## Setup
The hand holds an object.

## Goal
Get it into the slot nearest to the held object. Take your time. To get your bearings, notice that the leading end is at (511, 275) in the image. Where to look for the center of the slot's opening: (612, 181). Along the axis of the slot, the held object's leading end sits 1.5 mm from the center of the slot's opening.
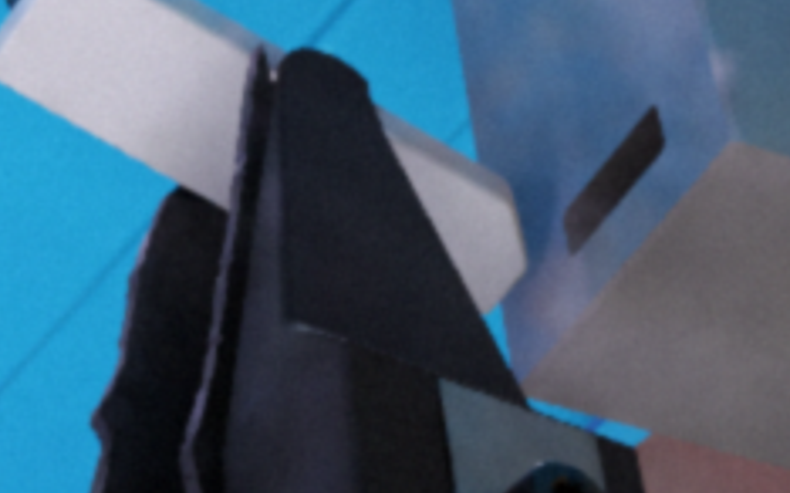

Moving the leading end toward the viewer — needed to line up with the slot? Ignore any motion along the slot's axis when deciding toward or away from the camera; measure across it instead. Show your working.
Leading end at (511, 275), slot at (612, 181)
Gap along the axis ≈ 1.5 mm
Pushed straight in, it lands at (531, 281)
Its miss has a component of 51.4 px away from the viewer
Scale that way ≈ 7.25 px/mm
Offset = 51.4 / 7.25 = 7.1 mm
=> yes
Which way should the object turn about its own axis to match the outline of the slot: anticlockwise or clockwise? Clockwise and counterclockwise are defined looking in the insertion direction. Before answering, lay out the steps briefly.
Across its leading end, its midline runs from (483, 308) to (539, 242)
Matched to the slot, that would run from (483, 301) to (540, 249)
So it's rolled about 13° anticlockwise
=> clockwise
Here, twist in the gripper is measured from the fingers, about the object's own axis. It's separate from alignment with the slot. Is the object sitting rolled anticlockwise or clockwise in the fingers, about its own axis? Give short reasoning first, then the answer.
Across its leading end, its midline runs from (483, 308) to (539, 242)
Square in the fingers, that would run from (483, 302) to (540, 248)
So it's rolled about 12° anticlockwise
=> anticlockwise
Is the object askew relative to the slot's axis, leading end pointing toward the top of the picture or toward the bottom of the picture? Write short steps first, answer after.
Leading end at (511, 275)
30 mm back along its center line: (131, 57)
If it were straight, that would be at (98, 157)
The difference has a component of 105.1 px toward the top of the picture
At about 15.62 px/mm, that's 105.1 / 15.62 = 6.7 mm
Its tail end leans asin(6.7 / 30) = 13° that way, so its leading end points toward the bottom of the picture
=> down
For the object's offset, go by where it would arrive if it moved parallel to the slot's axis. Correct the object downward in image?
No
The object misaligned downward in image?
Yes
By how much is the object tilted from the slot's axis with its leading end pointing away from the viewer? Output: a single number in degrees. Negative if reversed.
-4
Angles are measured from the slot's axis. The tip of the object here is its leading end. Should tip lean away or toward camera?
away
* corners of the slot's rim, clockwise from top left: (655, 101), (666, 146), (570, 260), (561, 215)
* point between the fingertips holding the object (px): (251, 94)
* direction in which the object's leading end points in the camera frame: [0.85, 0.49, 0.18]
